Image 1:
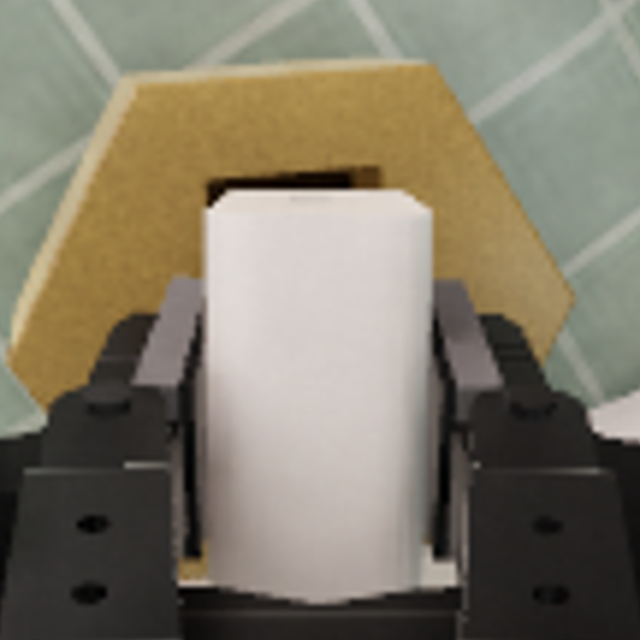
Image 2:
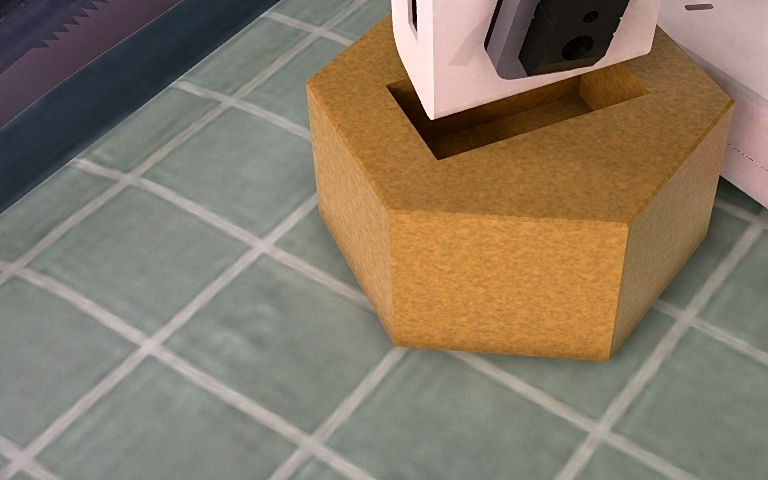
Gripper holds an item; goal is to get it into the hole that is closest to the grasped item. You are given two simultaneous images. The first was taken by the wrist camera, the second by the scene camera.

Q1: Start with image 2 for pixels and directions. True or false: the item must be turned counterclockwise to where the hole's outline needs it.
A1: True
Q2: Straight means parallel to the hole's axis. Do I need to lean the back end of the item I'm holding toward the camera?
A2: No.
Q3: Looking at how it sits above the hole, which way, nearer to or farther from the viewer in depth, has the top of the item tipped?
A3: Toward the viewer
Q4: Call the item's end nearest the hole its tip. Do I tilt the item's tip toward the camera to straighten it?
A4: Yes.
